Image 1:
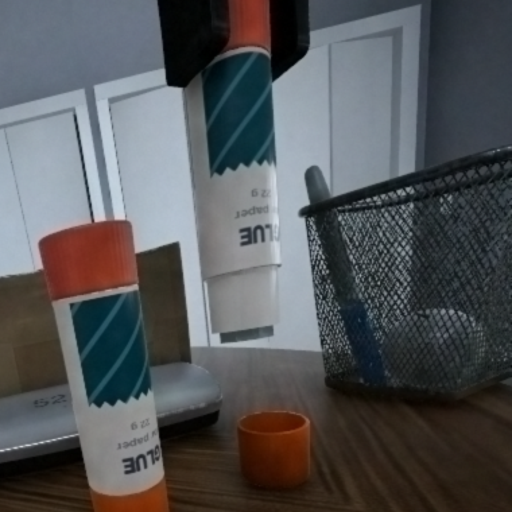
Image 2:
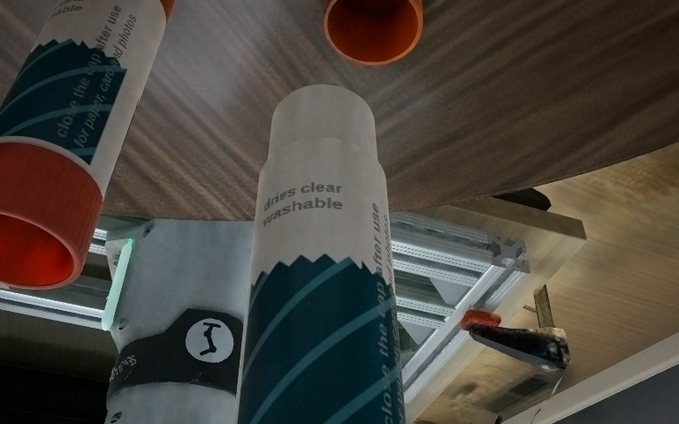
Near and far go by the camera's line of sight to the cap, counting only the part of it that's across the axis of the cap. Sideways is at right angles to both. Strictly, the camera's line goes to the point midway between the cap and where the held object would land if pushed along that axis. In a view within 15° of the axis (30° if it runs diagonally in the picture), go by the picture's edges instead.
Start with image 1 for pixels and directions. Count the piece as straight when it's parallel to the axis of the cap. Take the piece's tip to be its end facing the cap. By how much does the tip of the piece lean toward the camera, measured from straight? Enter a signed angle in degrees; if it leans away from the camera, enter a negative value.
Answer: 6°
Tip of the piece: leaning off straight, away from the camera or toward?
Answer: Toward
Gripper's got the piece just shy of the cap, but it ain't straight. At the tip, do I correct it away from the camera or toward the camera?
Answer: Away
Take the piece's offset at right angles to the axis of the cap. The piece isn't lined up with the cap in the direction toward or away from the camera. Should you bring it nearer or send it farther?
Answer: Farther
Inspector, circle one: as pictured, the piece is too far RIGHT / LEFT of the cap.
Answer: Left
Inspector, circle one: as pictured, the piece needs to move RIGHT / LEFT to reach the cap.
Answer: Right
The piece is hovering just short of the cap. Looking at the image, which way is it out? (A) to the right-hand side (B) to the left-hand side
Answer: B
